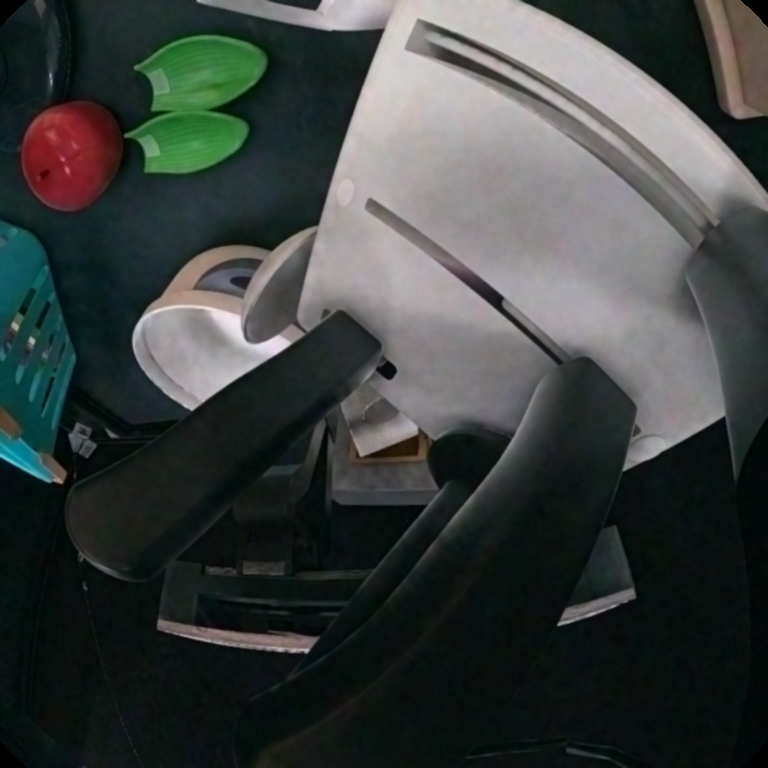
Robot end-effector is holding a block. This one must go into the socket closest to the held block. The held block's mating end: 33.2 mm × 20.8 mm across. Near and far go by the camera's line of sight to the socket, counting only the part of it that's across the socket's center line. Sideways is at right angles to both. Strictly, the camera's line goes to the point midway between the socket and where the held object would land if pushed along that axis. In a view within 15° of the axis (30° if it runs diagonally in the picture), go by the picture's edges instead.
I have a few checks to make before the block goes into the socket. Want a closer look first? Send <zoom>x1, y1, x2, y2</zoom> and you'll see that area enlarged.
<zoom>310, 370, 440, 500</zoom>
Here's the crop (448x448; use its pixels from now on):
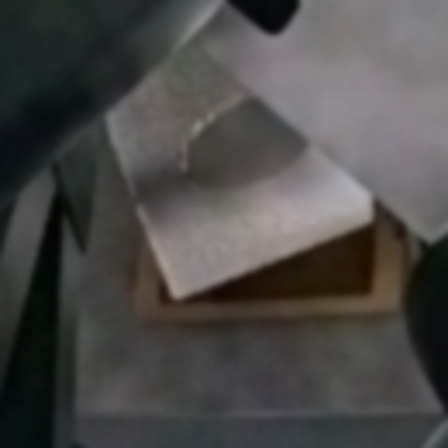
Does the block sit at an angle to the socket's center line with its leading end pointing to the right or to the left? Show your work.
Leading end at [252, 210]
30 mm back along its center line: [226, 98]
If it were straight, that would be at [180, 111]
The difference has a component of 44.7 px to the right
At about 7.3 px/mm, that's 44.7 / 7.3 = 6.1 mm
Its back end leans asin(6.1 / 30) = 12° that way, so its leading end points to the left
Answer: left
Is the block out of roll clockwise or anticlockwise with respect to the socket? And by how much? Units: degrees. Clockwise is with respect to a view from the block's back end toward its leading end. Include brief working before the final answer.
Across its leading end, its midline runs from [153, 248] to [349, 171]
Matched to the socket, that would run from [149, 206] to [358, 213]
So it's rolled about 27° anticlockwise
Answer: anticlockwise, 27°
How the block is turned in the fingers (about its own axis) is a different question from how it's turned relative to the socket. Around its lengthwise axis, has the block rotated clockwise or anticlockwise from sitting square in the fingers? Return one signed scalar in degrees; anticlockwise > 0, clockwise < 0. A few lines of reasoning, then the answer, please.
Across its leading end, its midline runs from [153, 248] to [349, 171]
Square in the fingers, that would run from [147, 221] to [357, 197]
So it's rolled about 18° anticlockwise
Answer: 18
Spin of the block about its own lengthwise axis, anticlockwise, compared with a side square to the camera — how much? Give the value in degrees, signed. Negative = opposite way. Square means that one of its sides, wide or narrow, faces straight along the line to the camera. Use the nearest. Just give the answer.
10
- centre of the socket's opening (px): [268, 233]
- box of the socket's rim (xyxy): [157, 160, 379, 305]
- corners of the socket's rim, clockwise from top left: [174, 178], [379, 160], [372, 294], [157, 305]
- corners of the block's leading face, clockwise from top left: [132, 196], [324, 123], [376, 222], [174, 303]
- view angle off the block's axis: 32°
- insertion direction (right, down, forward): [0.32, 0.55, 0.77]
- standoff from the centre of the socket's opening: 8.5 mm
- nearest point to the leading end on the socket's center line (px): [251, 210]
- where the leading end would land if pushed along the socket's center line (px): [269, 233]
